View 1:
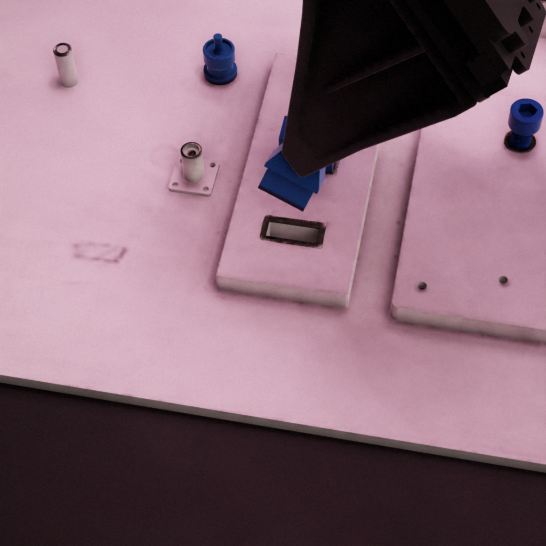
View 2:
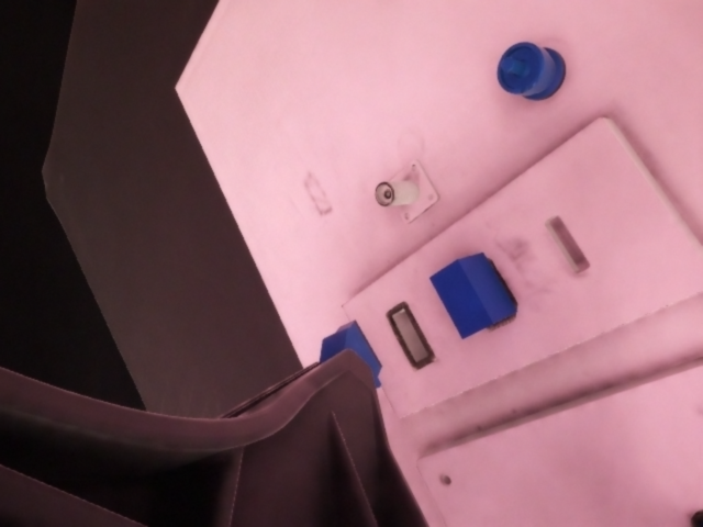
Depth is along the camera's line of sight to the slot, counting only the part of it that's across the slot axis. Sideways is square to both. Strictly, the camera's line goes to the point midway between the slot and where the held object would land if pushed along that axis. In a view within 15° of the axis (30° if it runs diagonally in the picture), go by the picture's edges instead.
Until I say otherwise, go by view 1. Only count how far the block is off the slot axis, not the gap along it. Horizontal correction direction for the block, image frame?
right
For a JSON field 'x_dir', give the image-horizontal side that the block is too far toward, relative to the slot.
left
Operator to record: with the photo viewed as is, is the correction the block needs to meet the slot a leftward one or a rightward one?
Rightward
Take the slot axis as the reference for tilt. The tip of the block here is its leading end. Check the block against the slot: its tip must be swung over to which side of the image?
Right
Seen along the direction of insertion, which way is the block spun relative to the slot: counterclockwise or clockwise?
It's spun clockwise.
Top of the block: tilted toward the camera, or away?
Away
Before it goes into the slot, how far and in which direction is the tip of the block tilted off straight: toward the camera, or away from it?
14° toward the camera
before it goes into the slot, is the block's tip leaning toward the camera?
yes
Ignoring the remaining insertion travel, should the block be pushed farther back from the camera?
Yes.
